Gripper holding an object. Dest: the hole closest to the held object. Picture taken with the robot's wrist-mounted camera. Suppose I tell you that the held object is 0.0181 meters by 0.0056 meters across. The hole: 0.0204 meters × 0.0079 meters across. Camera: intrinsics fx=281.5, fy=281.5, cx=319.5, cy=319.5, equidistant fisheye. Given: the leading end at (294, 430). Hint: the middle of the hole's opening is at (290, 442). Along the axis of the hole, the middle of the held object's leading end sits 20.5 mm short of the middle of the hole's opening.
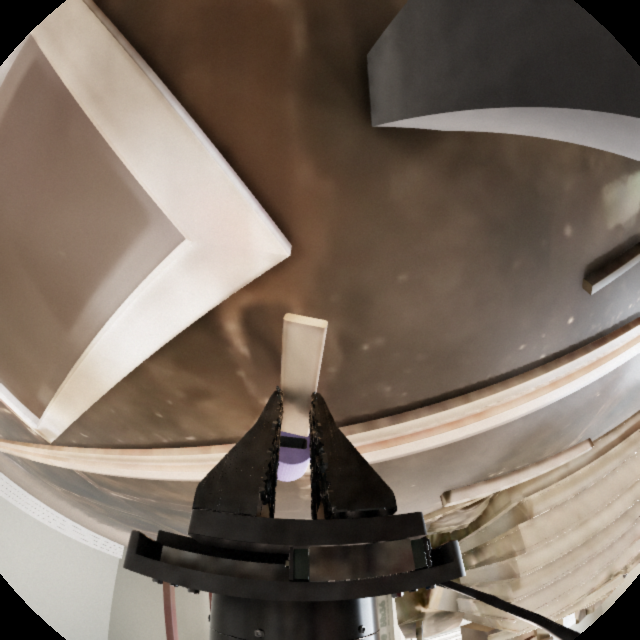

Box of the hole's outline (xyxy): [275, 435, 305, 448]
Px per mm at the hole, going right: 1.5
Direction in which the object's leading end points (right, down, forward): [-0.12, 0.82, 0.56]
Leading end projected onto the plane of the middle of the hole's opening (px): (290, 445)
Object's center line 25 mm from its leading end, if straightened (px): (301, 406)
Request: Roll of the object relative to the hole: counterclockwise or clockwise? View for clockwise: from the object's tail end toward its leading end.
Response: Clockwise
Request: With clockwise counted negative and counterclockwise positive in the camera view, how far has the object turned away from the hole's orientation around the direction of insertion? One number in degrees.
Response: -11°
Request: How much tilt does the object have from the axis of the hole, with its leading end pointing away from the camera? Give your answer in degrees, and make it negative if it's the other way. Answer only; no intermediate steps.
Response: 0
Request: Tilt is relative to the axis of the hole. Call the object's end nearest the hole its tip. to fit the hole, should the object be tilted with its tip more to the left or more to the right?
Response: left
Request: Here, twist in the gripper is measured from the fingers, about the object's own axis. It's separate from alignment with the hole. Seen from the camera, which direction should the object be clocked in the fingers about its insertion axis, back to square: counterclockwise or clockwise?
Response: counterclockwise
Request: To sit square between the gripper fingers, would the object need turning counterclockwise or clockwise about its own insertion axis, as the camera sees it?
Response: Counterclockwise
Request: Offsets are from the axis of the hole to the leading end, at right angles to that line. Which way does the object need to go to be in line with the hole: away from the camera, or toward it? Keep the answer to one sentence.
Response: It needs to go away from the camera.
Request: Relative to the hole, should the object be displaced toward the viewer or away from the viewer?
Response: Away from the viewer
